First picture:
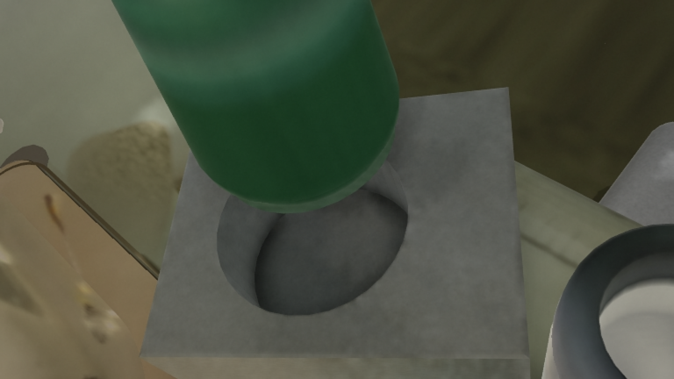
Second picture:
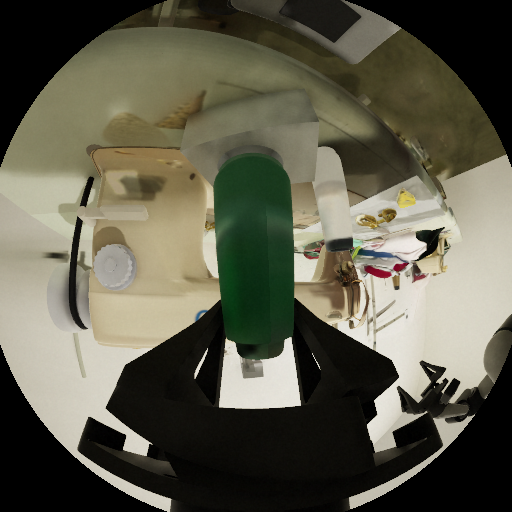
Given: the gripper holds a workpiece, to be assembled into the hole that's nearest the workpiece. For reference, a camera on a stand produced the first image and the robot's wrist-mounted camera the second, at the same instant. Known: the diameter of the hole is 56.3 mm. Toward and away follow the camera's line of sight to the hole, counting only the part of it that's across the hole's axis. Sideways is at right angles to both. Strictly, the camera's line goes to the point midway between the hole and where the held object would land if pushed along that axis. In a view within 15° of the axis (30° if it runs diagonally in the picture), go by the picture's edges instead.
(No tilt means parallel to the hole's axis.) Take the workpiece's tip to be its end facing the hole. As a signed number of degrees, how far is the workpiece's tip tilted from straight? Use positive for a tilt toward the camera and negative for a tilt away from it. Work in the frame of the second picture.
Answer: -5°
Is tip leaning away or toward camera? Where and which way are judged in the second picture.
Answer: away
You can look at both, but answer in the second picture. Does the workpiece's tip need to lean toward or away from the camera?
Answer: It needs to lean toward the camera.
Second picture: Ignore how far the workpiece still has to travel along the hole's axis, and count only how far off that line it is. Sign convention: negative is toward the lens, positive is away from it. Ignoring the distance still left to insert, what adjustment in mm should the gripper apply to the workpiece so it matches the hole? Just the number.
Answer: 14.7
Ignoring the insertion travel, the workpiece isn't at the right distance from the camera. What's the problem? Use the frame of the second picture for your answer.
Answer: It's too close to the camera.
